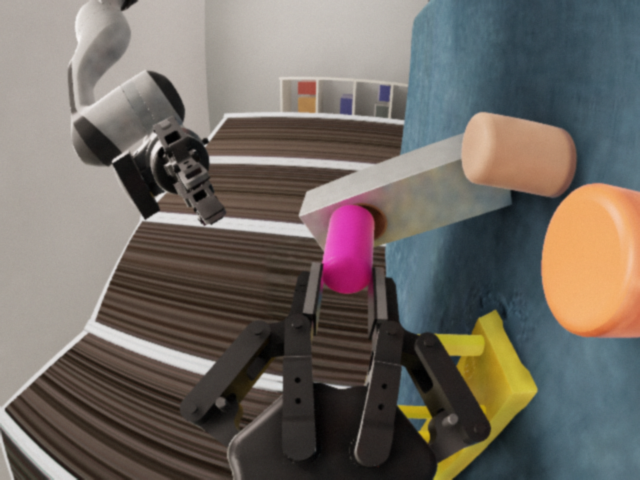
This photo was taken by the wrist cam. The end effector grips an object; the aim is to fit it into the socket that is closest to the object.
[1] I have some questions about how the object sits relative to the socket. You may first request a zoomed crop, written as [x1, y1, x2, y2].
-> [250, 180, 410, 340]
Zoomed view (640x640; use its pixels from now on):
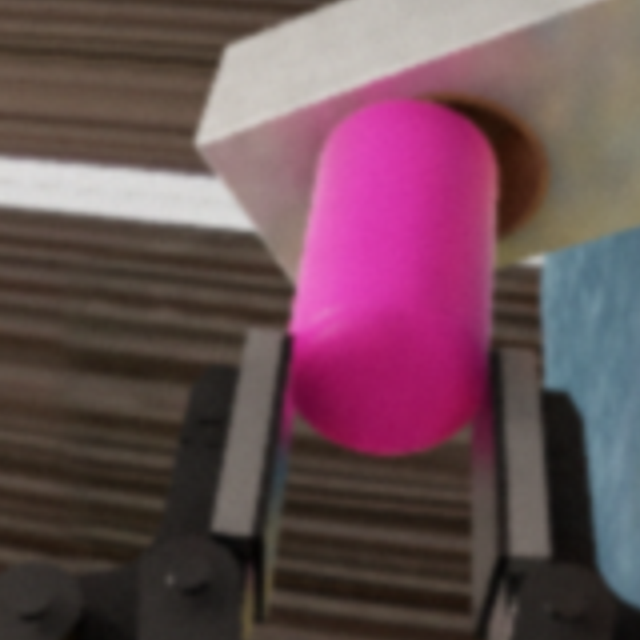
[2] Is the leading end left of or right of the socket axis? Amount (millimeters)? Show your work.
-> Leading end at [408, 174], socket at [448, 176]
Gap along the axis ≈ 2.3 mm
Pushed straight in, it lands at [408, 166]
Its miss has a component of 40.3 px left
Scale that way ≈ 5.56 px/mm
Offset = 40.3 / 5.56 = 7.2 mm
Answer: Left, 7.2 mm
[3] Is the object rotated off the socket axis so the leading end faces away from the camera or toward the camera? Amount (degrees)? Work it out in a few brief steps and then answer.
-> Leading end at [408, 174]
50 mm back along its center line: [391, 372]
If it were straight, that would be at [386, 388]
The difference has a component of 15.6 px toward the camera
At about 4.51 px/mm, that's 15.6 / 4.51 = 3.5 mm
Its tail end leans asin(3.5 / 50) = 4° that way, so its leading end points away from the camera
Answer: Away, 4°
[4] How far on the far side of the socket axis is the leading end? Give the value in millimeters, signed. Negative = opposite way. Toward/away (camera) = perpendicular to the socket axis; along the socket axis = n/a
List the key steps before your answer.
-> Leading end at [408, 174], socket at [448, 176]
Gap along the axis ≈ 2.3 mm
Pushed straight in, it lands at [408, 166]
Its miss has a component of 7.1 px toward the camera
Scale that way ≈ 4.36 px/mm
Offset = 7.1 / 4.36 = 1.6 mm
Answer: -1.6
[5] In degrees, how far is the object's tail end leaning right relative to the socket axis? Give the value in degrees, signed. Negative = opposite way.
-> 1
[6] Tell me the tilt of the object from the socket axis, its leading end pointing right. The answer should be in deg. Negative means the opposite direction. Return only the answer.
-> -1
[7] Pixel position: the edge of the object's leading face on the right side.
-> [496, 180]
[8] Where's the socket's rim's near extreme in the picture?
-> [454, 101]
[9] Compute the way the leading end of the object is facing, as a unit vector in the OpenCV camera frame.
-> [0.13, -0.61, 0.78]
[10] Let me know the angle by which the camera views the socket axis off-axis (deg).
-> 39°
